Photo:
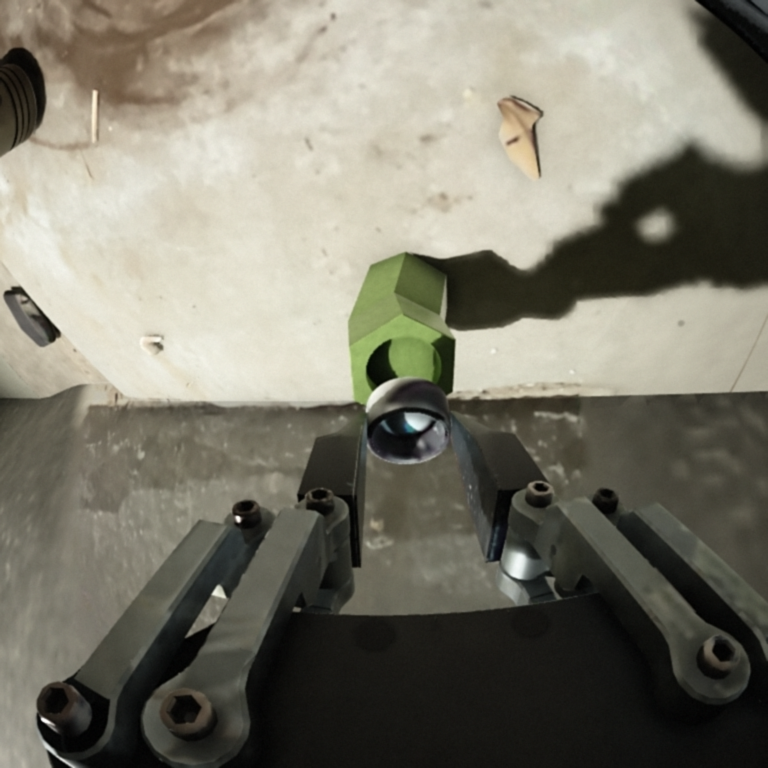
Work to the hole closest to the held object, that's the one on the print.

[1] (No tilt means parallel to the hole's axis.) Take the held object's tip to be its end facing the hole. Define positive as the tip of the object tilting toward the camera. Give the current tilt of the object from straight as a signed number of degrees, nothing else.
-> 10

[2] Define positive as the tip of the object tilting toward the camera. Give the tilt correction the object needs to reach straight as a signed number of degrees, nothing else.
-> -10

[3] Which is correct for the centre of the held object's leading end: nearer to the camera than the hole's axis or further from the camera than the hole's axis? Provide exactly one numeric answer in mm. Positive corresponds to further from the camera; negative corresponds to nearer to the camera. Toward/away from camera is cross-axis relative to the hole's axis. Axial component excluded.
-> 4.6

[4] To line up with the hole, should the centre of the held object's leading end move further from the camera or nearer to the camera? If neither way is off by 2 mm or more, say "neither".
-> Nearer

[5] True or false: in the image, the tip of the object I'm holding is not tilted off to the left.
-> True

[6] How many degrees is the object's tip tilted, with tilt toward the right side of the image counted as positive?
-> 8°
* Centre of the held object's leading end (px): (407, 406)
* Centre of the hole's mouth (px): (403, 371)
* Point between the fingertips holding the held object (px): (408, 419)
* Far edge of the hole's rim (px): (412, 402)
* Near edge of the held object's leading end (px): (397, 376)
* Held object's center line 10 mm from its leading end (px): (408, 426)
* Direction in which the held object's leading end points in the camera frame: [-0.01, -0.67, 0.74]
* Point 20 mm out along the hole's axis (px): (411, 397)
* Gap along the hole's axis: 17.6 mm
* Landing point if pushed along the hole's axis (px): (400, 382)
